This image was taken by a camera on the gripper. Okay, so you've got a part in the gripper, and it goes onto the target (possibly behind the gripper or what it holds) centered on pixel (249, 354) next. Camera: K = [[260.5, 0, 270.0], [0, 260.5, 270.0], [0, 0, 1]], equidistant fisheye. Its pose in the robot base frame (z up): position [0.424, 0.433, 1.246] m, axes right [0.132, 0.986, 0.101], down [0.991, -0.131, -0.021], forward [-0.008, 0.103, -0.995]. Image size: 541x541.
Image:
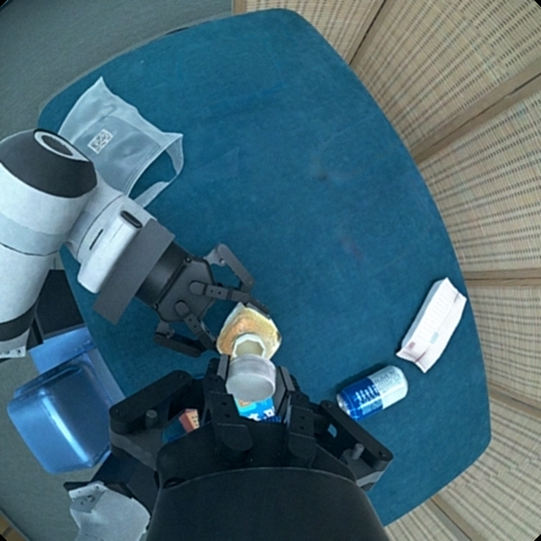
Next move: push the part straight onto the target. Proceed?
Not yet. Tilt the part's rear end 7° right and 28° to the near side, pivoting on its leading end. Then push it straight on.
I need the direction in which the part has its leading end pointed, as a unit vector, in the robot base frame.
[-0.45, 0.16, -0.88]
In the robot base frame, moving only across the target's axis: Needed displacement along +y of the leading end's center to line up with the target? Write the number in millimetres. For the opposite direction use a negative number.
0.0
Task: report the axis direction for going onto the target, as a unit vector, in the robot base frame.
[0.00, 0.00, -1.00]
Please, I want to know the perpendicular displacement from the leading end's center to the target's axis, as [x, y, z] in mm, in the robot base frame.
[-0.3, 0.0, 0.0]
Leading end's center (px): [251, 371]
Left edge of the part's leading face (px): [226, 370]
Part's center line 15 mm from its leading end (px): [249, 386]
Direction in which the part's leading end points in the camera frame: [0.01, -0.45, 0.89]
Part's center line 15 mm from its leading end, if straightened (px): [251, 378]
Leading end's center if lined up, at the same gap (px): [251, 370]
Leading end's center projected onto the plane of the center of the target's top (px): [249, 354]
